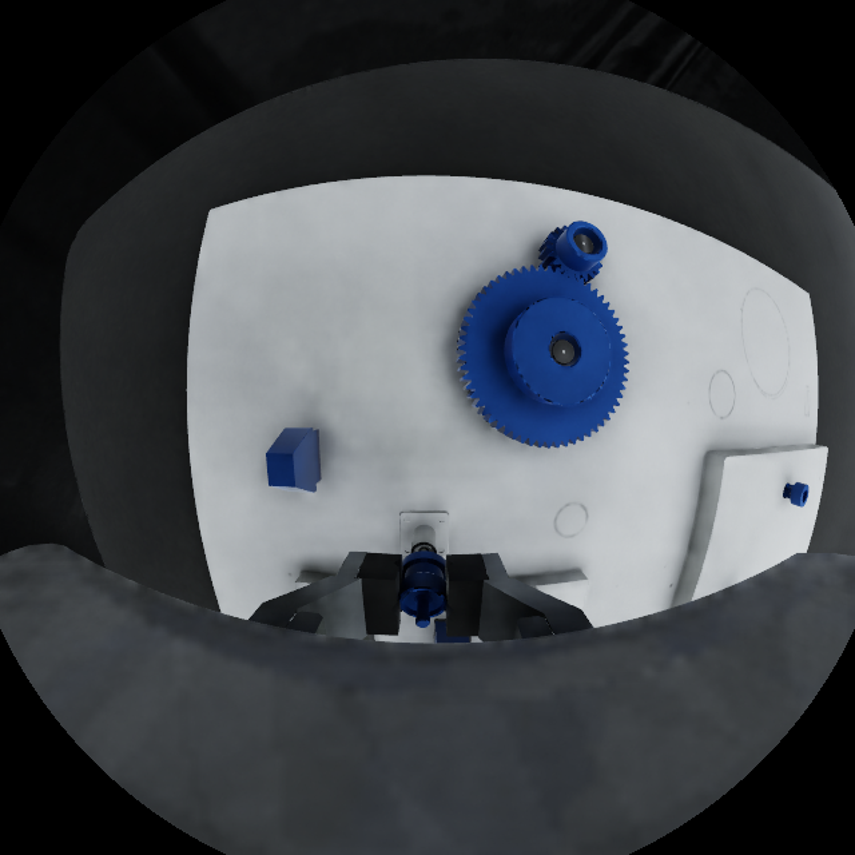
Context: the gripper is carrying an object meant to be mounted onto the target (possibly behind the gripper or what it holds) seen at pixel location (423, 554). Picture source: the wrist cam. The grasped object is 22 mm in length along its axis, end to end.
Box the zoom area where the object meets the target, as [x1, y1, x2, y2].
[350, 510, 490, 650]
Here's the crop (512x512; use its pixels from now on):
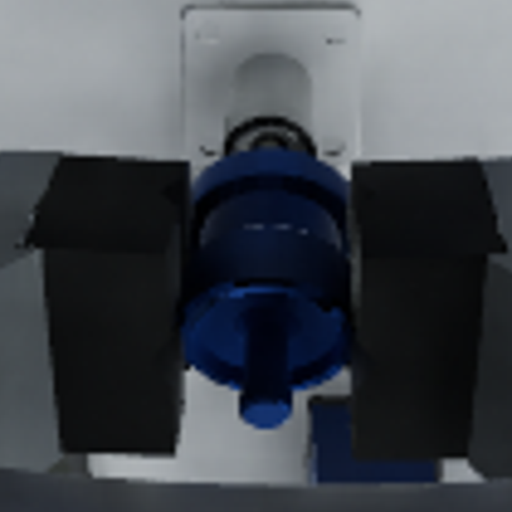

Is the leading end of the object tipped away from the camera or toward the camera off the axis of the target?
toward

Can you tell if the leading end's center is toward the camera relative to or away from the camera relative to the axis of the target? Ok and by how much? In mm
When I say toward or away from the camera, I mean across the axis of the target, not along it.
away, 2 mm

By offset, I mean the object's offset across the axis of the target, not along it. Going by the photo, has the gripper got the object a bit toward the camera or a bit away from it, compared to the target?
A bit away from the camera, 2 mm.

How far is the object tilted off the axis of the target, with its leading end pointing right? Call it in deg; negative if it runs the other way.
0

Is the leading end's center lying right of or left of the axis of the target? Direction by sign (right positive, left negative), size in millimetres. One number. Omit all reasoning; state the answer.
0
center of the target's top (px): [269, 160]
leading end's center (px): [271, 209]
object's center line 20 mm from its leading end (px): [264, 391]
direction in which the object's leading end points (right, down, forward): [0.01, -0.30, 0.95]
